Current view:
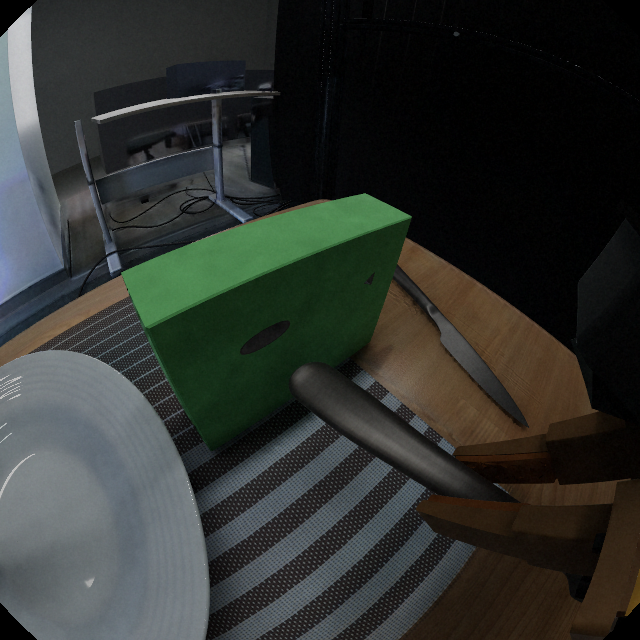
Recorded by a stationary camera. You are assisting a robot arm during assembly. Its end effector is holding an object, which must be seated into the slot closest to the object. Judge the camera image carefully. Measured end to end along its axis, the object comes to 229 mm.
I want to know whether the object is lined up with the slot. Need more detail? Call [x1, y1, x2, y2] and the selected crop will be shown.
[150, 260, 470, 580]
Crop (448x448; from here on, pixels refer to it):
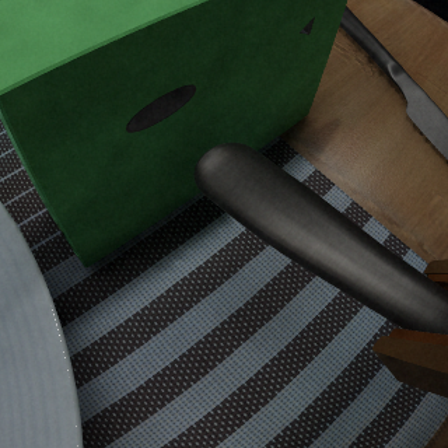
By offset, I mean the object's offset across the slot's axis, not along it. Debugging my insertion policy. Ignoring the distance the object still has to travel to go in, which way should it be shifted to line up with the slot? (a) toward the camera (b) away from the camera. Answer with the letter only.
a
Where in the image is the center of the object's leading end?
[206, 153]
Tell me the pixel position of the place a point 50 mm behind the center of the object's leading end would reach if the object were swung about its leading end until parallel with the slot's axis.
[343, 282]
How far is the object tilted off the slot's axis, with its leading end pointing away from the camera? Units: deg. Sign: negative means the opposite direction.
5
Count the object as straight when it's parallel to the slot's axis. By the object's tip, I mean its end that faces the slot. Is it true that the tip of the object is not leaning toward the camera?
Yes
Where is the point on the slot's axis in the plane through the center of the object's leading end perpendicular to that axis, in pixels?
[200, 147]
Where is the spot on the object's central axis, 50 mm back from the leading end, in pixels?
[357, 265]
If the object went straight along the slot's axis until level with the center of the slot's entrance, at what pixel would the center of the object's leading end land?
[170, 115]
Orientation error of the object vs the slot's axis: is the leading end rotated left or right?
left
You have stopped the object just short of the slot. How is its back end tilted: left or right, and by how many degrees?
Right, 6°
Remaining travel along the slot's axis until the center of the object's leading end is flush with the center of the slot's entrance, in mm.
16.8 mm
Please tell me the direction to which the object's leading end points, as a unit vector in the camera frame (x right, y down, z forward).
[-0.72, -0.46, 0.52]
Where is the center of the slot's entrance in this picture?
[162, 108]
